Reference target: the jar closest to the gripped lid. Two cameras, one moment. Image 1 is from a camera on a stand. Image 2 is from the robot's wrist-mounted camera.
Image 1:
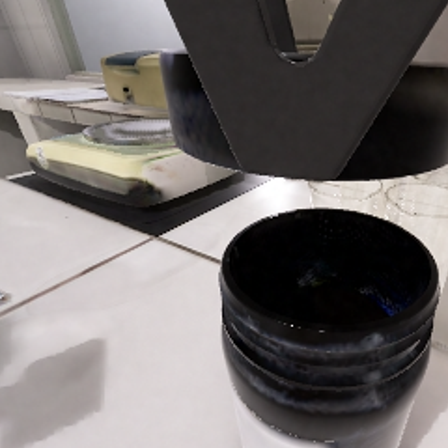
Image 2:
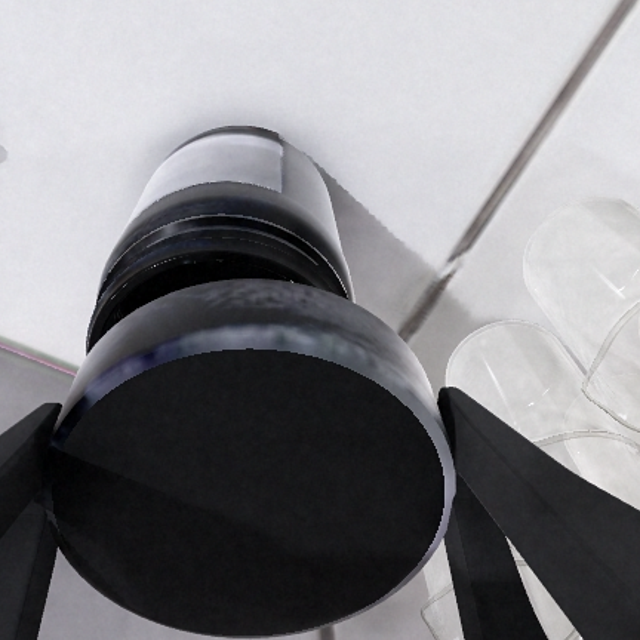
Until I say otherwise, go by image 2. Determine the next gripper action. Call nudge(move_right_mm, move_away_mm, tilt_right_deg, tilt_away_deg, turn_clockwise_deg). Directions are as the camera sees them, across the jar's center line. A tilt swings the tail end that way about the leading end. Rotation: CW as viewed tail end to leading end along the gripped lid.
nudge(-7.3, 5.4, 0, -2, 0)
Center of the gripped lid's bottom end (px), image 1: [314, 136]
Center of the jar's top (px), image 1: [328, 251]
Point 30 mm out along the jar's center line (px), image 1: [335, 137]
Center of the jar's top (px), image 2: [219, 371]
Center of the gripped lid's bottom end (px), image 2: [251, 439]
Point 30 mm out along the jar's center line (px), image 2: [208, 466]
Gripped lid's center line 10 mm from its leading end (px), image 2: [250, 480]
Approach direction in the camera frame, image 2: [-0.01, -0.44, 0.90]
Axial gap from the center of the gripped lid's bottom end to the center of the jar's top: 28.4 mm
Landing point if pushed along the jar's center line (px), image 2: [255, 353]
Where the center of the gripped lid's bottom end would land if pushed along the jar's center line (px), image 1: [312, 236]
